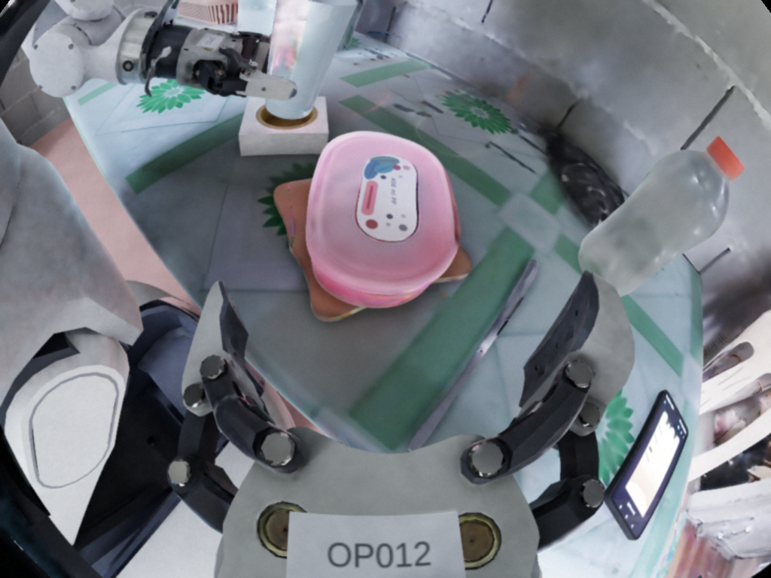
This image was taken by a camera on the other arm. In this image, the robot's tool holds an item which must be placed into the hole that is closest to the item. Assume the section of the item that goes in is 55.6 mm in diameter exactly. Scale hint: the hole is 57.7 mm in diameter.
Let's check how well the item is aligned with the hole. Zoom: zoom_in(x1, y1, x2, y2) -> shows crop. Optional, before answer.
zoom_in(140, 0, 370, 230)
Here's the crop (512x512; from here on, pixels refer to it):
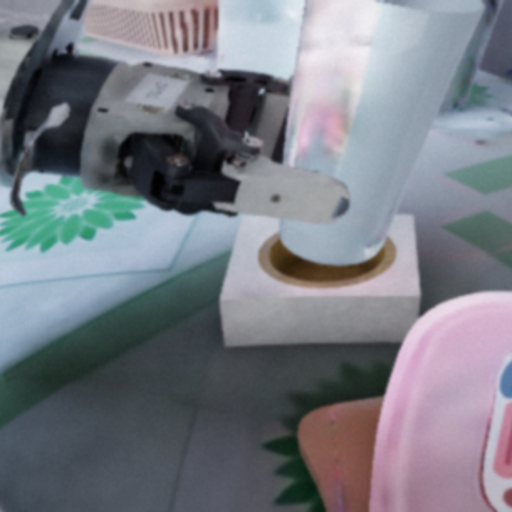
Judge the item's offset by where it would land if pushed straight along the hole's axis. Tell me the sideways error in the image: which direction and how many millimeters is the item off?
Right, 2 mm
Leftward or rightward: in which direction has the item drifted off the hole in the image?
Rightward
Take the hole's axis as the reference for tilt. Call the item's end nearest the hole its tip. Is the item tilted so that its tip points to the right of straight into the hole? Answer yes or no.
no
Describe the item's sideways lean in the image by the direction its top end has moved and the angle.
Right, 8.5°
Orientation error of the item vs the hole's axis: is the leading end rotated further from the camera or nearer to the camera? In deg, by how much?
further, 4.5°
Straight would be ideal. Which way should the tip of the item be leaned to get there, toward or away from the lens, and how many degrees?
Toward the lens, 4.5°
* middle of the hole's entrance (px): x=327, y=251
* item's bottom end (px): x=330, y=237
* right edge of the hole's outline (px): x=385, y=250
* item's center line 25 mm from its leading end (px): x=340, y=195
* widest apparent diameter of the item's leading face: 103 px
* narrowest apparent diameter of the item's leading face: 56 px
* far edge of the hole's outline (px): x=328, y=224
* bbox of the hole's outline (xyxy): [268, 224, 385, 282]
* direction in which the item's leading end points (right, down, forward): [-0.36, 0.42, 0.83]
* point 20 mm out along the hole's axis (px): x=328, y=217
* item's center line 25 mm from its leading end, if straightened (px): x=332, y=193
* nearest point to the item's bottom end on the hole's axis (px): x=327, y=239
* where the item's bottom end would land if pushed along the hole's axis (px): x=330, y=248
